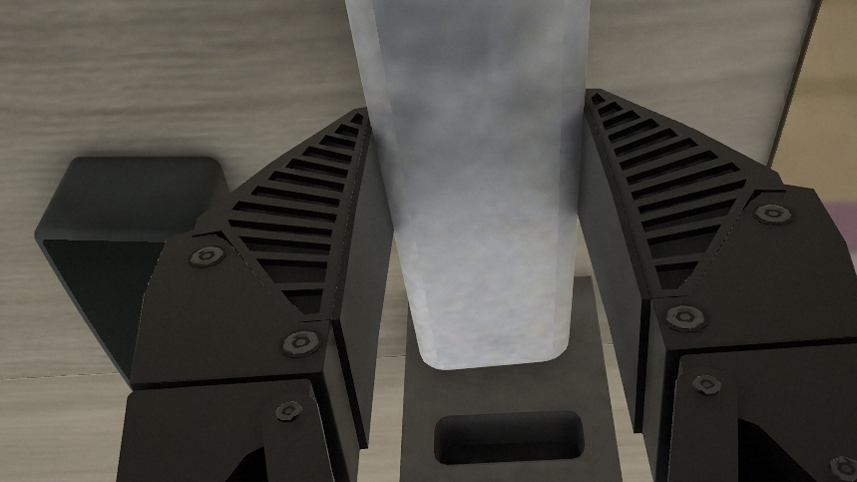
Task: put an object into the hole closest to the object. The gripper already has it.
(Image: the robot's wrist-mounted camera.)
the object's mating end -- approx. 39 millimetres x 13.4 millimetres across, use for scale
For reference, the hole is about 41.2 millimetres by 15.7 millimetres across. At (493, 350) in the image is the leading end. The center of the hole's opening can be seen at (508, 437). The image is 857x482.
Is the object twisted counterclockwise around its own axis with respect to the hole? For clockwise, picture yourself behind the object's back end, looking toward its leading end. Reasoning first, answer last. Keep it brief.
Across its leading end, its midline runs from (432, 355) to (554, 345)
Matched to the hole, that would run from (432, 353) to (555, 347)
So it's rolled about 2° counterclockwise
Answer: yes

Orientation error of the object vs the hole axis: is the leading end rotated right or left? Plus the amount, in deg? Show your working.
Leading end at (493, 350)
50 mm back along its center line: (484, 228)
If it were straight, that would be at (482, 215)
The difference has a component of 1.1 px right
At about 4.52 px/mm, that's 1.1 / 4.52 = 0.2 mm
Its back end leans asin(0.2 / 50) = 0° that way
Answer: 0°

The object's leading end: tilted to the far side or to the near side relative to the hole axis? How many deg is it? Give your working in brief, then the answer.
If it were straight, the object would be seen about 37° from end-on
It's seen about 32° from end-on
Its back end leans 37 - 32 = 5° to the near side, so its leading end points to the far side
Answer: 5° to the far side

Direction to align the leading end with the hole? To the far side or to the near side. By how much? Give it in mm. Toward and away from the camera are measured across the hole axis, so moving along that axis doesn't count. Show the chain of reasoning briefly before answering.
Leading end at (493, 350), hole at (508, 437)
Gap along the axis ≈ 20.8 mm
Pushed straight in, it lands at (497, 394)
Its miss has a component of 43.7 px to the far side
Scale that way ≈ 3.03 px/mm
Offset = 43.7 / 3.03 = 14.4 mm
Answer: 14.4 mm to the near side
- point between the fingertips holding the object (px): (480, 159)
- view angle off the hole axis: 31°
